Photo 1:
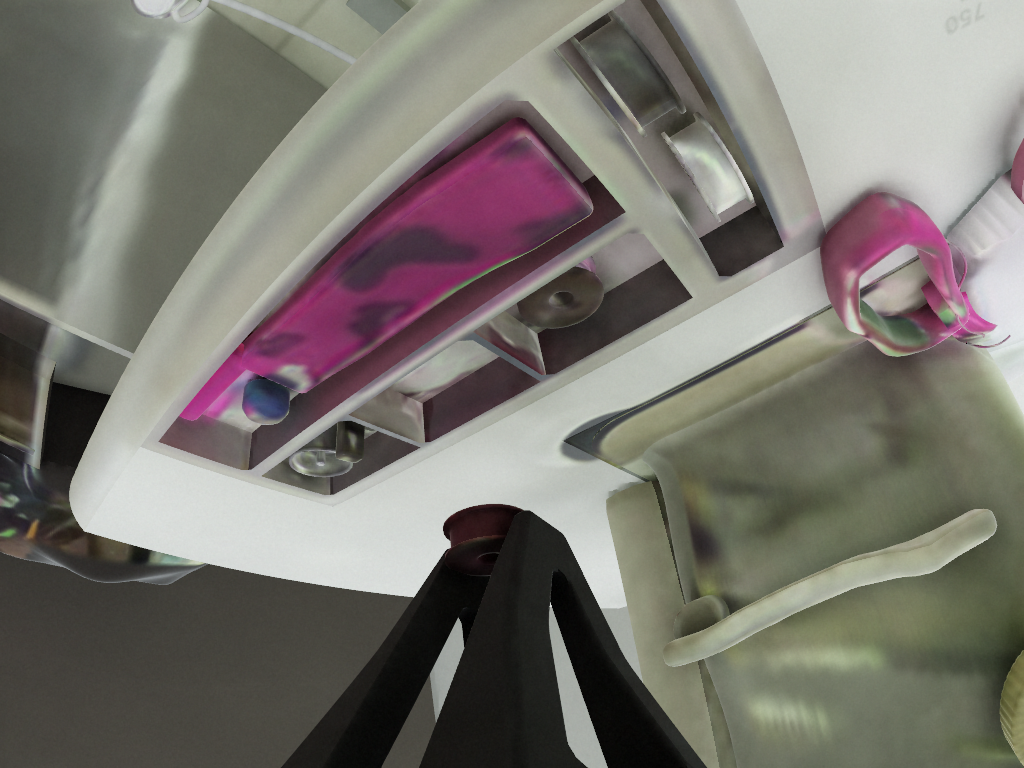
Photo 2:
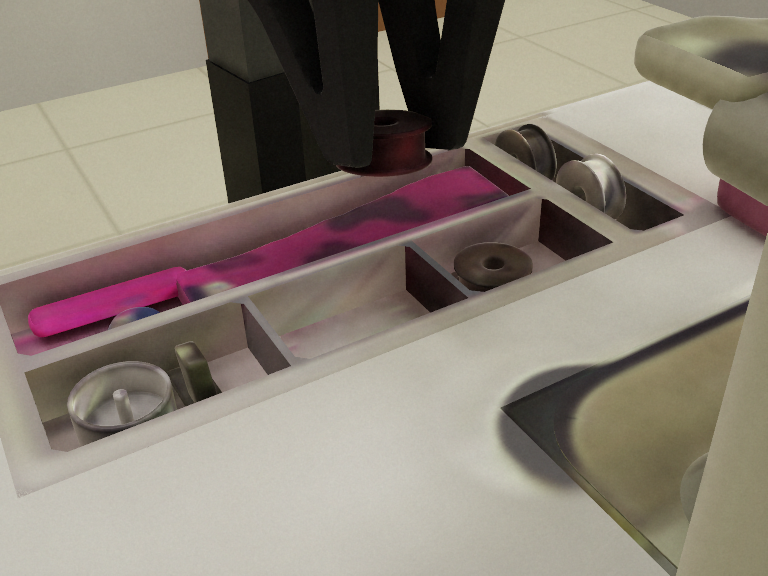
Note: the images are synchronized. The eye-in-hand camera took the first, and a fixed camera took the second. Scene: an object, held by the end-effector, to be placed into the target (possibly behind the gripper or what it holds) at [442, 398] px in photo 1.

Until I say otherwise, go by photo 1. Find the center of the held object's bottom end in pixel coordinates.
(487, 525)
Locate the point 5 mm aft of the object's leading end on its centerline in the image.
(489, 545)
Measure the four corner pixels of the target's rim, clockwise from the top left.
(347, 414), (466, 335), (541, 381), (425, 445)
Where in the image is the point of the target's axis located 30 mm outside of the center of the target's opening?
(452, 505)
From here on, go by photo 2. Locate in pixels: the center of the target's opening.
(357, 297)
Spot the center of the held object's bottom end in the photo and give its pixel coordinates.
(383, 161)
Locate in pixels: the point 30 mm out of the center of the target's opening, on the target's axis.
(350, 185)
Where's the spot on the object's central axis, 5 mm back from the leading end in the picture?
(383, 138)
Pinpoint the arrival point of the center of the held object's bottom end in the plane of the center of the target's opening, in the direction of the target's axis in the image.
(388, 299)
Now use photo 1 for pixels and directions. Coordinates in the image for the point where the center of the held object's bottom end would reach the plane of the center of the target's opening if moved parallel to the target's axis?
(470, 395)
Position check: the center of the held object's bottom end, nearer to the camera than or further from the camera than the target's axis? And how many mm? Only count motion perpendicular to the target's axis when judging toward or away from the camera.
nearer, 0.3 mm
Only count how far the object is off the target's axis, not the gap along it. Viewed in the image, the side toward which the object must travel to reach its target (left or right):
Left
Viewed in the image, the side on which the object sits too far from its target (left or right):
Right
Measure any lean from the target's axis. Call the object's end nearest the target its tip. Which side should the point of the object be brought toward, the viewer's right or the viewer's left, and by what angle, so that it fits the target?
The viewer's left, 2°
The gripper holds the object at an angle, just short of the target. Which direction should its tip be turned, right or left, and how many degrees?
Left, 2 degrees
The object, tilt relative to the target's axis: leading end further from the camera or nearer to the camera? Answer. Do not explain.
further
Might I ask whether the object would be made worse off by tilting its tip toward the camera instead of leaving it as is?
No
